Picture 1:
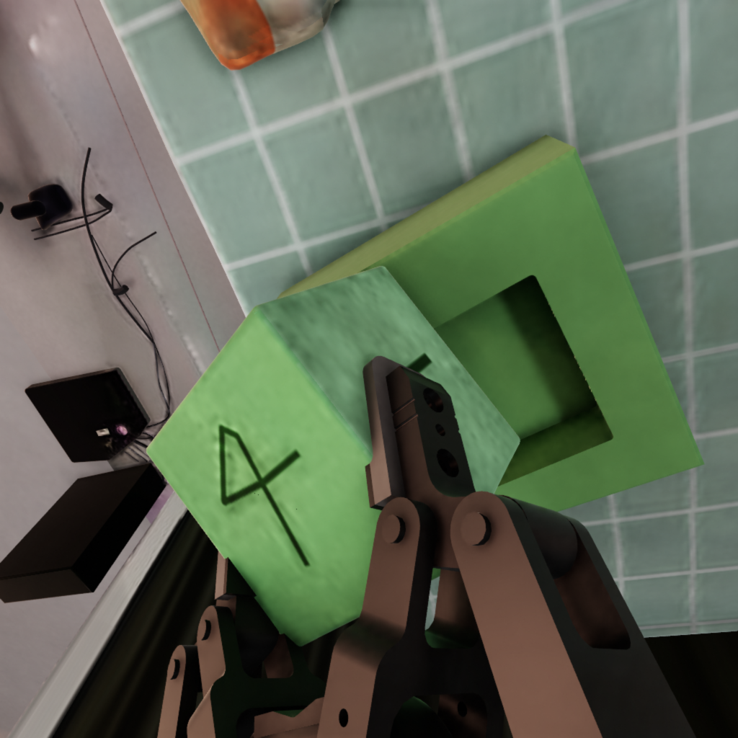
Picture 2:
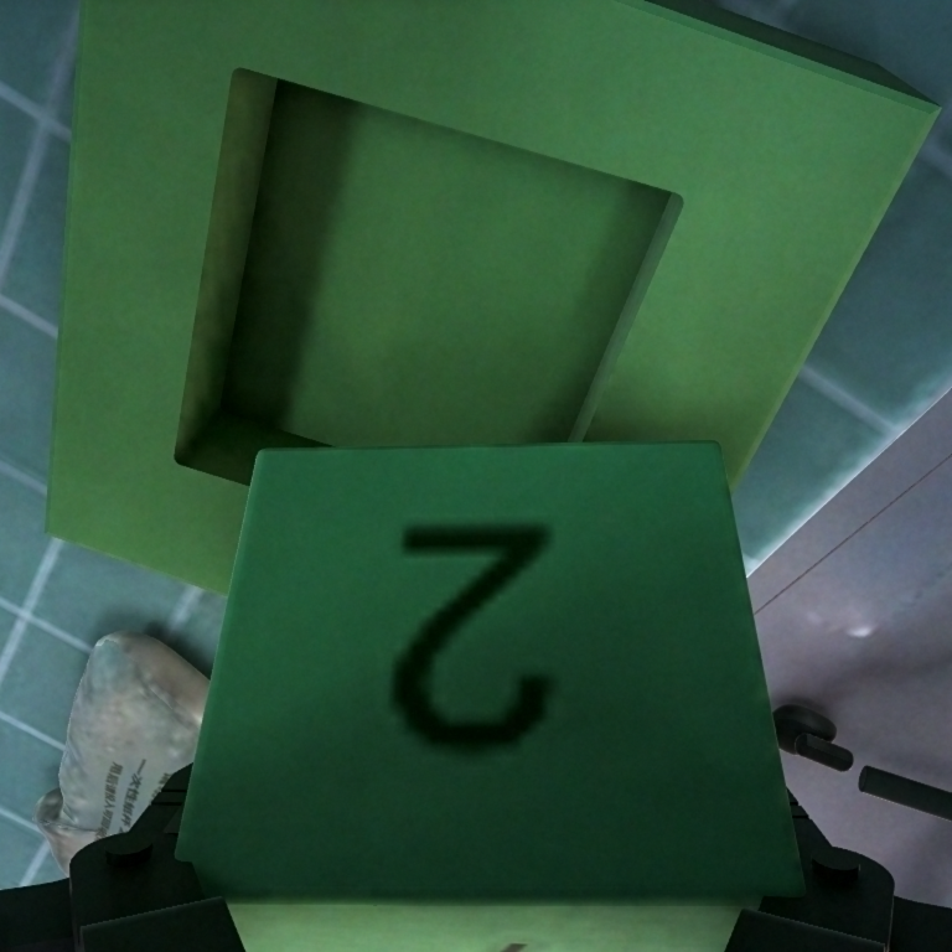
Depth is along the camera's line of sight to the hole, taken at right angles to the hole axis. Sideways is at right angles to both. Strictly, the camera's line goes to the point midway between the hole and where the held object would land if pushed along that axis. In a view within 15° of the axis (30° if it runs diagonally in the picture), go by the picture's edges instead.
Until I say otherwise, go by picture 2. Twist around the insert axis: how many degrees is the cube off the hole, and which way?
14°, counterclockwise

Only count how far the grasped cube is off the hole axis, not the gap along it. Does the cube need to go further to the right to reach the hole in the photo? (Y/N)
N

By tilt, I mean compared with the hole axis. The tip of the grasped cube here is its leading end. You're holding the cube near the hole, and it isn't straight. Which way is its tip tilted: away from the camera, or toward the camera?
toward

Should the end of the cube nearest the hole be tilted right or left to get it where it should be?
right

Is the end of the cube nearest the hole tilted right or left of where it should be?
left

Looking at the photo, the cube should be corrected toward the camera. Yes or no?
Yes
